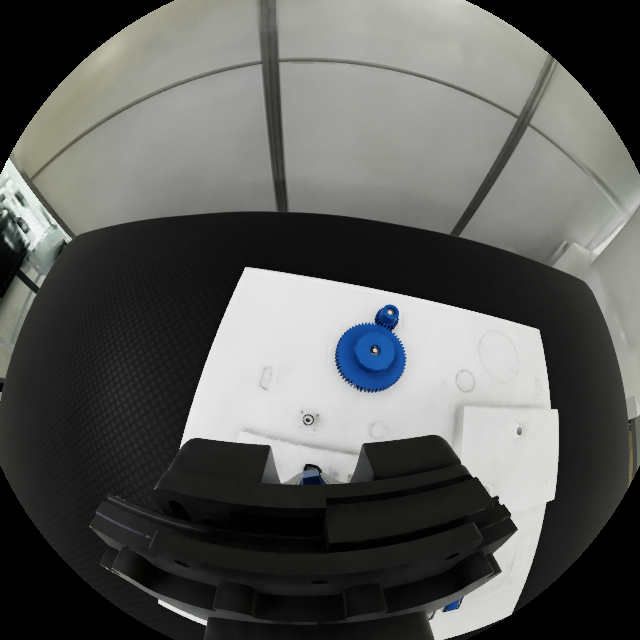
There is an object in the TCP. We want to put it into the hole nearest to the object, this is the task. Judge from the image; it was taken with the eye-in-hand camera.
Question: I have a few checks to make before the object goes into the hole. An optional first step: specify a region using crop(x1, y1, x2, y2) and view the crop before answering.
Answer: crop(260, 450, 360, 550)
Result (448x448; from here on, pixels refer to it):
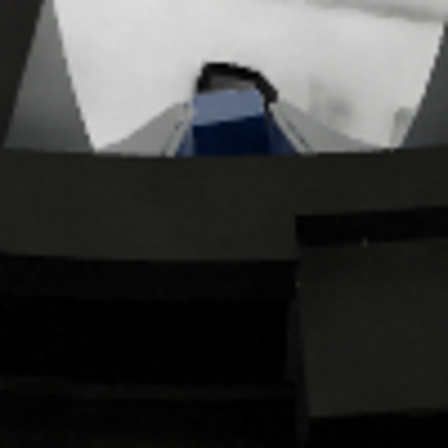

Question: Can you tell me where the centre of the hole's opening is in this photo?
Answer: (230, 130)

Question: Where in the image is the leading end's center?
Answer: (232, 138)

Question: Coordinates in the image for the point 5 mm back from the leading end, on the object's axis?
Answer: (233, 147)

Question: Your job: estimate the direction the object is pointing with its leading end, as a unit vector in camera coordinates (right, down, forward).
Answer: [-0.05, 0.36, 0.93]

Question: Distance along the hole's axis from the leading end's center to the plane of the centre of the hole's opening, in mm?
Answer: Can't tell exactly when looking along the axis: roughly 5 to 25 mm. A look from the side would settle it.

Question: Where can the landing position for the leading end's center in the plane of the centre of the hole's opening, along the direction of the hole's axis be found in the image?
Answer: (232, 130)

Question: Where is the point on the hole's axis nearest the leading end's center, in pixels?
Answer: (231, 138)

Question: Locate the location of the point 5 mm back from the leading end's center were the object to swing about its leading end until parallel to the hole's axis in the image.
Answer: (232, 144)

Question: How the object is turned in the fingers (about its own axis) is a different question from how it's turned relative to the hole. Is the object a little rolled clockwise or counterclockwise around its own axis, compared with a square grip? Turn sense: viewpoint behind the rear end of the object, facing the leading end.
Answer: Counterclockwise

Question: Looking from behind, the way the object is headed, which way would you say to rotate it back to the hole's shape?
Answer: Clockwise.

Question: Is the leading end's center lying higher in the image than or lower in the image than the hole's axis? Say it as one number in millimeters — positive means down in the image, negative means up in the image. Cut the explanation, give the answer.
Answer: 0.0
